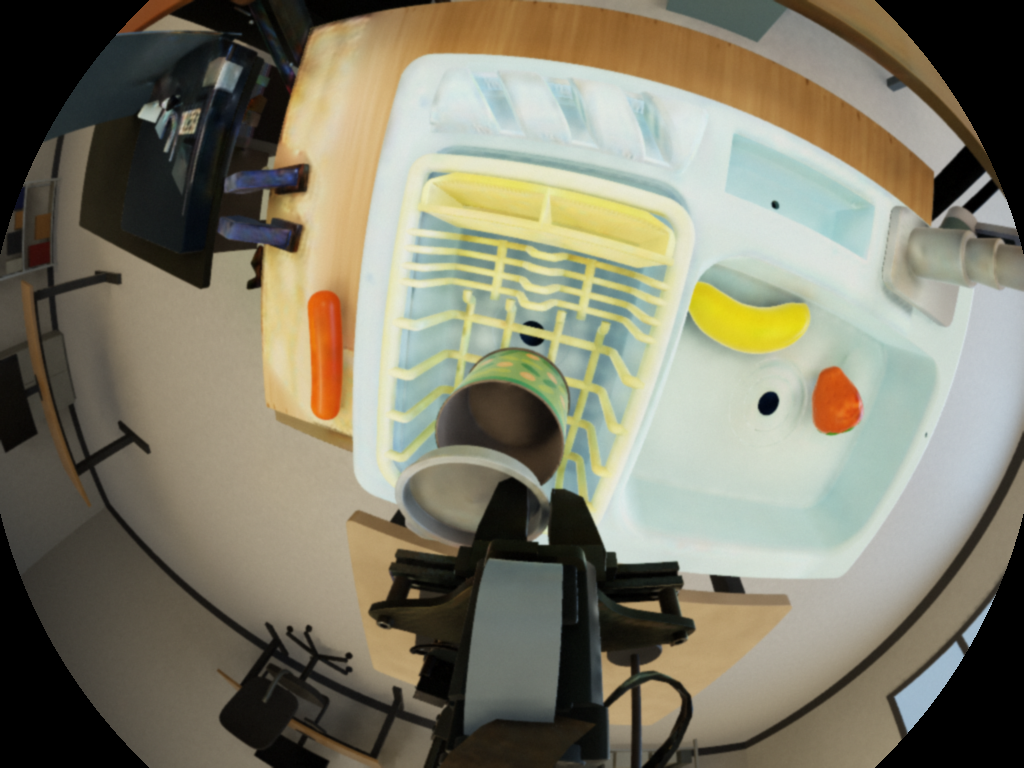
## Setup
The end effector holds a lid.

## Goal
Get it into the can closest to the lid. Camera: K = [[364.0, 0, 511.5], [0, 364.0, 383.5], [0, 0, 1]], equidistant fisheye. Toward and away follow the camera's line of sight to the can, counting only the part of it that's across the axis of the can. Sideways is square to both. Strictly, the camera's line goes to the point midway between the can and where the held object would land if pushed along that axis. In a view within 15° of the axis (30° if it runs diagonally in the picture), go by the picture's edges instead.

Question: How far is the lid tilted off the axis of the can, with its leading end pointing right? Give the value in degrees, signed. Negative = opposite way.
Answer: -10
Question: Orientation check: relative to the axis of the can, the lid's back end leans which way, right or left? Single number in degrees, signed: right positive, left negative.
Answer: +10
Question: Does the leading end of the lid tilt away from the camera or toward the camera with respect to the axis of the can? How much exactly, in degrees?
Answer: toward, 11°
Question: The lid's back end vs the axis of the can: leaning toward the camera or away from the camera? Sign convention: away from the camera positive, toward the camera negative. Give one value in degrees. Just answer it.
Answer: +11
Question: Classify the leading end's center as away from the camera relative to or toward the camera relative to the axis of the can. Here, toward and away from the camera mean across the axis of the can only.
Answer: away
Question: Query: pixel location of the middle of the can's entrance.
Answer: (497, 442)
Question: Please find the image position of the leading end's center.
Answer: (474, 493)
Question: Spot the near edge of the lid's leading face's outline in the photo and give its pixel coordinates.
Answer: (496, 449)
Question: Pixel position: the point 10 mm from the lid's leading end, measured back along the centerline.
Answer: (470, 511)
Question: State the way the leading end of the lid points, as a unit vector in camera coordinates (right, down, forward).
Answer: [0.08, -0.55, 0.83]
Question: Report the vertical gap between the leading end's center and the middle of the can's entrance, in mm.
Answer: 26.6 mm
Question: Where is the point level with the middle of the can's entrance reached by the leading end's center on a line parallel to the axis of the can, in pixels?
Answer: (488, 462)
